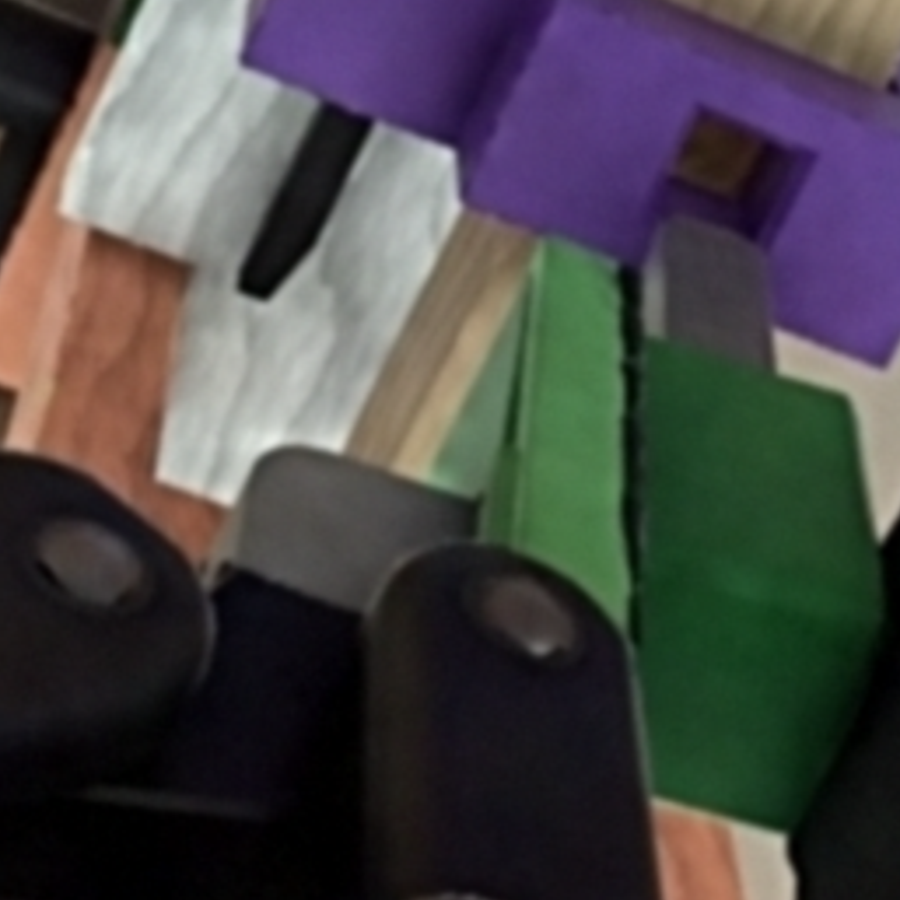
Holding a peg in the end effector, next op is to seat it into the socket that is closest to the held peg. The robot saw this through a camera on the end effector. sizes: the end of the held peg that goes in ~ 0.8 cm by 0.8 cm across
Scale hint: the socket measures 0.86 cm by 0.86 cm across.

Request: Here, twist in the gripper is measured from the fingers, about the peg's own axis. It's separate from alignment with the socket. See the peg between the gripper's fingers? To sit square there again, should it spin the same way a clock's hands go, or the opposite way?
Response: It should spin the same way as a clock's hands, by 6.8°.
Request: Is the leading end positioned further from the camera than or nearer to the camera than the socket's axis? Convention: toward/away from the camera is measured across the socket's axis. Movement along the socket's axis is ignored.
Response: Further
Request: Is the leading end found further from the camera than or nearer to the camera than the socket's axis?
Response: Further
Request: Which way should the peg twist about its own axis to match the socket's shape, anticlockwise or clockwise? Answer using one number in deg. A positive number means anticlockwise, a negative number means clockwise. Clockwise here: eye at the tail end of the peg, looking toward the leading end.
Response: -7.2
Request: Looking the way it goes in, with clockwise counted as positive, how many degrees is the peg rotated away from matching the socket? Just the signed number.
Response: -7.2
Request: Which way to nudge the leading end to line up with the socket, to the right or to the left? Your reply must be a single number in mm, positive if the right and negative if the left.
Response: 3
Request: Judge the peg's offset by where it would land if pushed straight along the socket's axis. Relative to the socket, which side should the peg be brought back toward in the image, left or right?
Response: Right
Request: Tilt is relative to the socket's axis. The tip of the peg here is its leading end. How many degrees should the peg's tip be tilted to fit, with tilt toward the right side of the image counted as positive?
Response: -5.2°
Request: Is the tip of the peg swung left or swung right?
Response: It's swung right.
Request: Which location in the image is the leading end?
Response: (694, 251)
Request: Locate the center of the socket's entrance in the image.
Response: (726, 187)
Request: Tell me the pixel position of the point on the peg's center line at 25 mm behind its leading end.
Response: (703, 435)
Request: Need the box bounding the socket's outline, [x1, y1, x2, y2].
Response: [643, 110, 809, 263]
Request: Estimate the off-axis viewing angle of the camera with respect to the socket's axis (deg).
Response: 25.9°
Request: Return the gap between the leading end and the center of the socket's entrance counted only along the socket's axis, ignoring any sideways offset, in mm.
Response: 3 mm
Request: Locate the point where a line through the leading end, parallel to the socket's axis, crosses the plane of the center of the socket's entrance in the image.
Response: (689, 231)
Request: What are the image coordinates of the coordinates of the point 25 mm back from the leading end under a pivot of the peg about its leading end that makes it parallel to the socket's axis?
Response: (737, 428)
